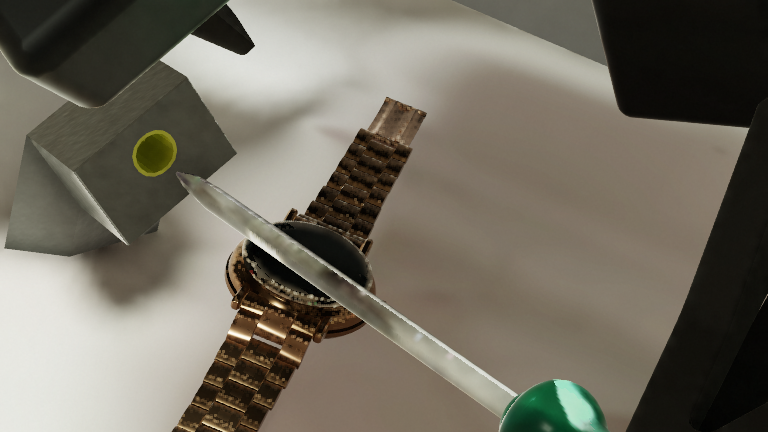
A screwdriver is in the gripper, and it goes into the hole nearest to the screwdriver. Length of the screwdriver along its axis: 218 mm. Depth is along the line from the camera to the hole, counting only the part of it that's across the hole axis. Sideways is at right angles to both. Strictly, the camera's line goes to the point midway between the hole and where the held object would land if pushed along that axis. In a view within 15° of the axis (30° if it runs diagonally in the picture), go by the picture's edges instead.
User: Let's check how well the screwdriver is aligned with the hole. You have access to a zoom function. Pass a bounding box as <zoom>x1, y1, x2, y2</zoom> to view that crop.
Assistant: <zoom>100, 70, 270, 240</zoom>
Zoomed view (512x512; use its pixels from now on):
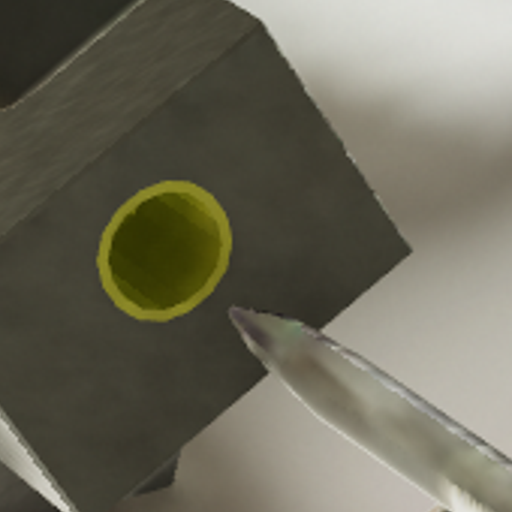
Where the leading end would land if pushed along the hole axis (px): (139, 245)
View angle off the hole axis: 32°

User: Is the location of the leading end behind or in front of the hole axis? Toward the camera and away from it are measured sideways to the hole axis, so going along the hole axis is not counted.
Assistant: In front

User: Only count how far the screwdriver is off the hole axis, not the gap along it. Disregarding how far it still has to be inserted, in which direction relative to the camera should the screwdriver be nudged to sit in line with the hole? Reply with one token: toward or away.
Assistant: away

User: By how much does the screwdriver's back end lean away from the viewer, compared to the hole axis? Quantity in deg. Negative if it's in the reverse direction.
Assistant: 6

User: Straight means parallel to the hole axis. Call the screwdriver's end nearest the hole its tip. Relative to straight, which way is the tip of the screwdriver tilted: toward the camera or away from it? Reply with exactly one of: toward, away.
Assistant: toward
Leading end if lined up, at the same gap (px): (257, 316)
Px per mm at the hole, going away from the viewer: 10.9
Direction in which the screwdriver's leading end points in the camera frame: [-0.60, -0.38, 0.70]
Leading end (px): (231, 311)
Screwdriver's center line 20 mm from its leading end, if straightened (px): (356, 400)
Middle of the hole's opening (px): (165, 251)
